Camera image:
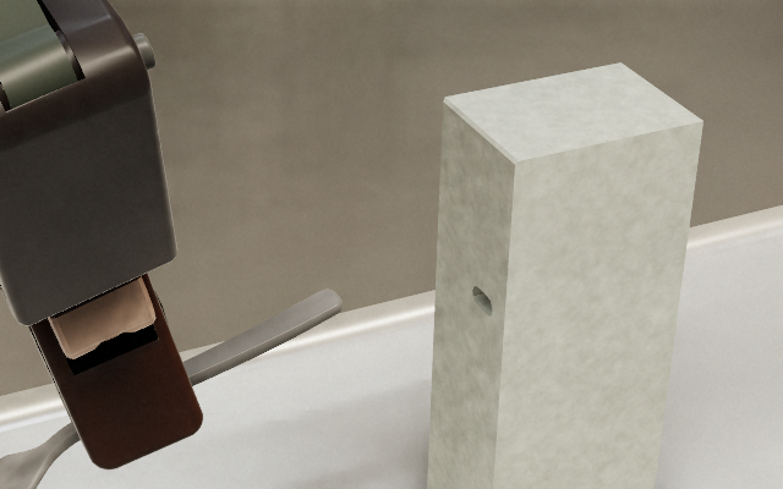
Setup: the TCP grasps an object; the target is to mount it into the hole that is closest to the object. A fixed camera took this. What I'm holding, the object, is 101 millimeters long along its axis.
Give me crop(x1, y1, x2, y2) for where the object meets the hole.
crop(240, 50, 610, 420)
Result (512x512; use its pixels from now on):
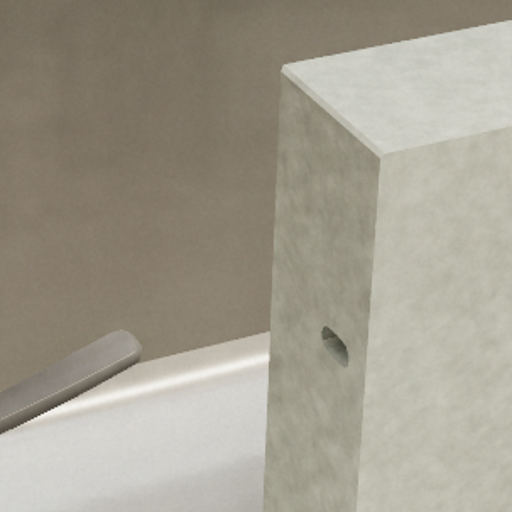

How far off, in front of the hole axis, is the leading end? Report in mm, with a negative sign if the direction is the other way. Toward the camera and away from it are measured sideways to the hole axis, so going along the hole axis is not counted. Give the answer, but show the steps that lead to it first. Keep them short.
Leading end at (137, 341), hole at (335, 346)
Gap along the axis ≈ 26.1 mm
Pushed straight in, it lands at (305, 300)
Its miss has a component of 17.5 px away from the viewer
Scale that way ≈ 3.0 px/mm
Offset = 17.5 / 3.0 = 5.8 mm
So: -5.8

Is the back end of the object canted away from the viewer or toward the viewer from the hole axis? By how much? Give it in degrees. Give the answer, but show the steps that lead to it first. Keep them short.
If it were straight, the object would be seen about 70° from end-on
It's seen about 80° from end-on
Its back end leans 80 - 70 = 10° away from the viewer, so its leading end points toward the viewer
So: Away, 10°
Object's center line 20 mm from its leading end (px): (9, 409)
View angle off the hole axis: 65°
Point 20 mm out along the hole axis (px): (205, 379)
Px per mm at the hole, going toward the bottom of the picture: 7.2
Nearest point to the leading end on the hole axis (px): (164, 389)
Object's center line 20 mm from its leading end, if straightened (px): (1, 374)
